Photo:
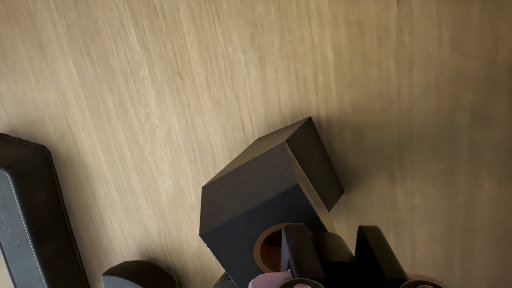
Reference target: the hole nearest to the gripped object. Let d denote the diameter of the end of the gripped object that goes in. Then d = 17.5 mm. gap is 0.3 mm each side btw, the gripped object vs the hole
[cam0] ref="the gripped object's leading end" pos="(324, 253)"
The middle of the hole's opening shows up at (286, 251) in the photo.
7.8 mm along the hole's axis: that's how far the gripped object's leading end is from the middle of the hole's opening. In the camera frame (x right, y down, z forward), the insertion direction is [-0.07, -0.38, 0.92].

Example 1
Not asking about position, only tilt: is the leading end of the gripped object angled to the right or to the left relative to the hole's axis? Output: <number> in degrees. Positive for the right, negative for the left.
0

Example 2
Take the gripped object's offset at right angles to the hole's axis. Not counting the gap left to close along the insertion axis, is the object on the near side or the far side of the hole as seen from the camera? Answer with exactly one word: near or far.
near

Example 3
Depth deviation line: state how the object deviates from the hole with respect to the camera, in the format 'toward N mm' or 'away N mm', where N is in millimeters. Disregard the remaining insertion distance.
toward 0.9 mm
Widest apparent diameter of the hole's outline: 53 px
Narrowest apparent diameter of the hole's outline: 44 px

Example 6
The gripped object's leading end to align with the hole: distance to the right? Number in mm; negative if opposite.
-12.5

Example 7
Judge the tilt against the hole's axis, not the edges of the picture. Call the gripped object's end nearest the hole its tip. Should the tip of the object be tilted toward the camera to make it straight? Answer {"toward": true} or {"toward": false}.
{"toward": true}

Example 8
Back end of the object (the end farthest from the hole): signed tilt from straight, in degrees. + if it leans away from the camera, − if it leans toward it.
-7°
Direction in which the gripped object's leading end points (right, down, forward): [-0.04, -0.28, 0.96]
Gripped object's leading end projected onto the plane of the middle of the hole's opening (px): (320, 240)
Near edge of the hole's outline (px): (279, 229)
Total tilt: 7°
